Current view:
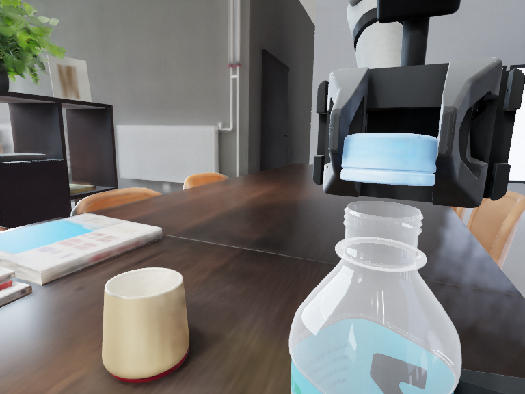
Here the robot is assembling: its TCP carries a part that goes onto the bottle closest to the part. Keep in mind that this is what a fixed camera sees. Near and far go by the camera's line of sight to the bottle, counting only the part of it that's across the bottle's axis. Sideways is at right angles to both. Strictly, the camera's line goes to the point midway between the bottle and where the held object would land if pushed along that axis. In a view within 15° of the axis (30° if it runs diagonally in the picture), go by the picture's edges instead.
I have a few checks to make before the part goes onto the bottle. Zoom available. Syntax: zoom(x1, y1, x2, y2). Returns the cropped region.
zoom(280, 130, 440, 290)
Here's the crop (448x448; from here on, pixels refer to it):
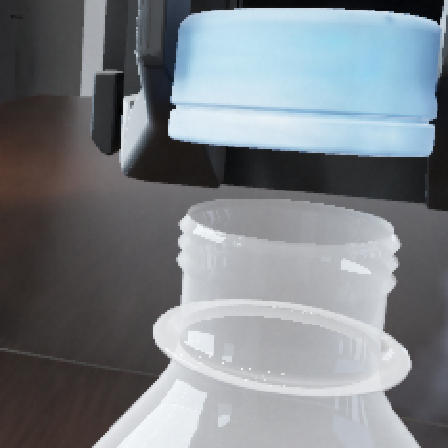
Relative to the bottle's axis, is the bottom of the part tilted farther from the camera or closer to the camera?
Closer
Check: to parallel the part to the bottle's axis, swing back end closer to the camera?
Yes
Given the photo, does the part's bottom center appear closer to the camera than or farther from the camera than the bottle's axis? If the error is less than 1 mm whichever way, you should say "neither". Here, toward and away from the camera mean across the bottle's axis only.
Closer
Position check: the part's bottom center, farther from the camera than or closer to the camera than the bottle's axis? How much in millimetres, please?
2.3 mm closer
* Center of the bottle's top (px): (286, 223)
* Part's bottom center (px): (293, 146)
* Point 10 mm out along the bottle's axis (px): (293, 147)
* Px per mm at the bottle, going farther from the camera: 1.6
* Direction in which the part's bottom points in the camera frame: [-0.06, 0.99, 0.11]
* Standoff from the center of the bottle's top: 10.4 mm
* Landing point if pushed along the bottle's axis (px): (286, 227)
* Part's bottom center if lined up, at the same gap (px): (293, 144)
